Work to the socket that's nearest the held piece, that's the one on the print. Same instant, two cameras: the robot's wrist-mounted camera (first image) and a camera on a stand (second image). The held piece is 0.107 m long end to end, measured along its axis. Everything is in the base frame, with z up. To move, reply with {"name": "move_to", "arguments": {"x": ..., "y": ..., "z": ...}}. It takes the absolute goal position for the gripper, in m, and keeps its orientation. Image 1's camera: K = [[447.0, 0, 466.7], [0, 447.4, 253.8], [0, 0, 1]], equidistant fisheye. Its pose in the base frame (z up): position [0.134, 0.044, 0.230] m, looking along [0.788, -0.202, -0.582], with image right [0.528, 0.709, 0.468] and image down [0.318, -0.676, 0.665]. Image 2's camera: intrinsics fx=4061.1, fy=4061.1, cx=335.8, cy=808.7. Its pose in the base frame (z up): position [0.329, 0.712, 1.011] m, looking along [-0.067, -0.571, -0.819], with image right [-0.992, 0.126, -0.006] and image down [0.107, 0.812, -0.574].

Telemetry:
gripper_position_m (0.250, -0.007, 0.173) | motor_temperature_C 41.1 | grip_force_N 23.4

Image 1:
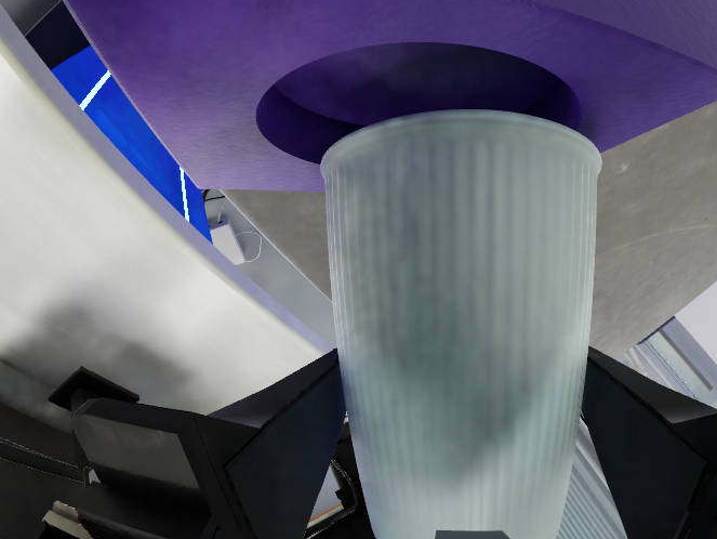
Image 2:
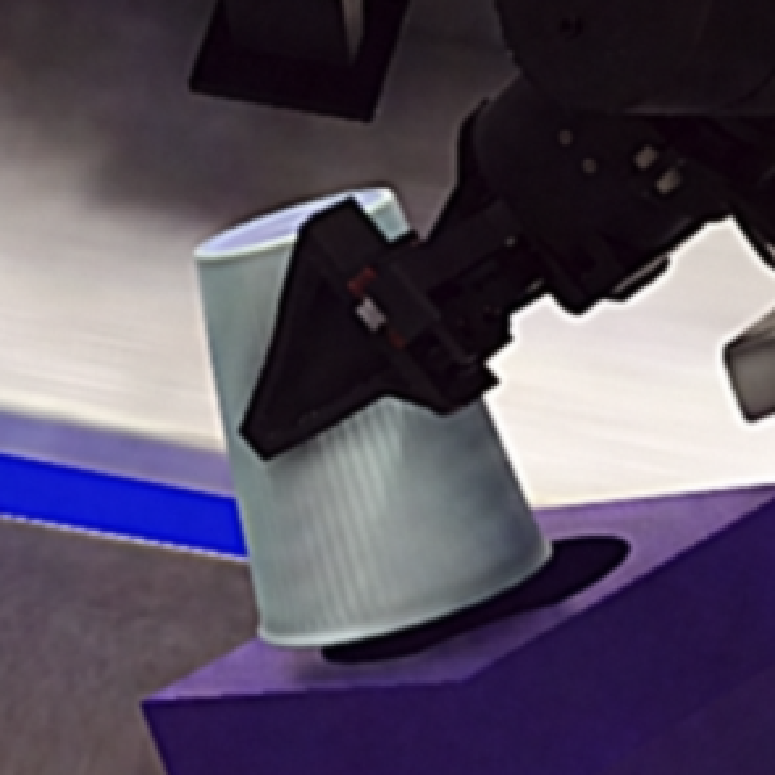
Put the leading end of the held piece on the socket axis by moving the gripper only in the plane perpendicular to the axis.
{"name": "move_to", "arguments": {"x": 0.233, "y": -0.012, "z": 0.175}}
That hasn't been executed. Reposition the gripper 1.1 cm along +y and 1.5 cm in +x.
{"name": "move_to", "arguments": {"x": 0.265, "y": 0.004, "z": 0.173}}
